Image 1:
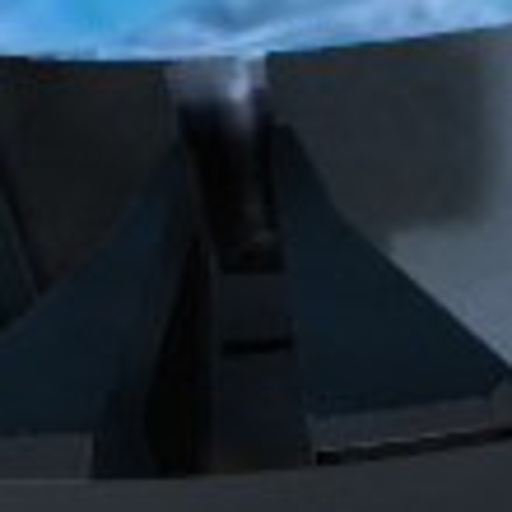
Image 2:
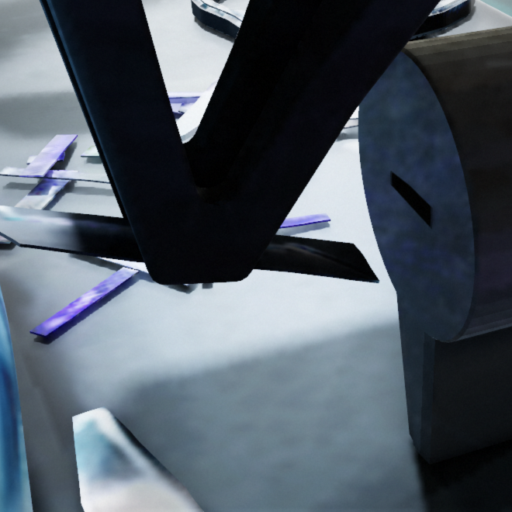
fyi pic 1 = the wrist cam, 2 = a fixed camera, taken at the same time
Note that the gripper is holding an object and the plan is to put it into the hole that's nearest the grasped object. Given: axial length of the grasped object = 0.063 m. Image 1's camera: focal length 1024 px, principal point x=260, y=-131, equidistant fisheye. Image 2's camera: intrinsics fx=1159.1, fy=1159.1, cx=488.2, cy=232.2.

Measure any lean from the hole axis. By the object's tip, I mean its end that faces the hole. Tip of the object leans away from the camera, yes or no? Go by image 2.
Yes

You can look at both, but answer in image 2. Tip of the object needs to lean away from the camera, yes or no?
No

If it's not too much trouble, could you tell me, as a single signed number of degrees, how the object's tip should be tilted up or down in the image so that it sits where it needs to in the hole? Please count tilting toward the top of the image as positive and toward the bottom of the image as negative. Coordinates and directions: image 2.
+17°

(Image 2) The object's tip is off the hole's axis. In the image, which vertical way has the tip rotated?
Down

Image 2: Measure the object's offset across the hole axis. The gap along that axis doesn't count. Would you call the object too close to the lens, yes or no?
No

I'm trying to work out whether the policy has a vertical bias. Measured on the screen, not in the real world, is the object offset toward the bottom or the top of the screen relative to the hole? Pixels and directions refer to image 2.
Bottom

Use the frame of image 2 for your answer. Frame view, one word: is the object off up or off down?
down
